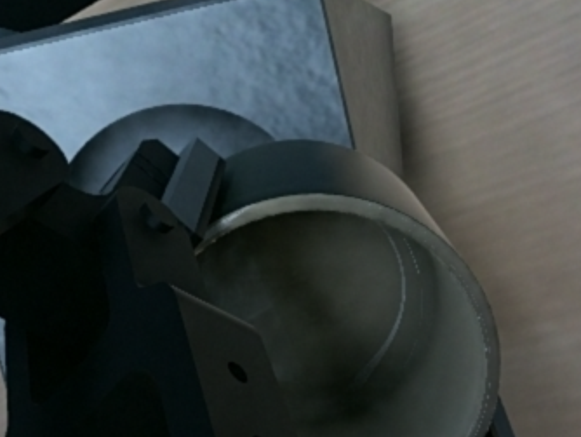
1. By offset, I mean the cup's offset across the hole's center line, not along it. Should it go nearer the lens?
Yes
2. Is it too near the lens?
No
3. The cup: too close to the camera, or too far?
Too far
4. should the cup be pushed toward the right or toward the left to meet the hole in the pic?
toward the left
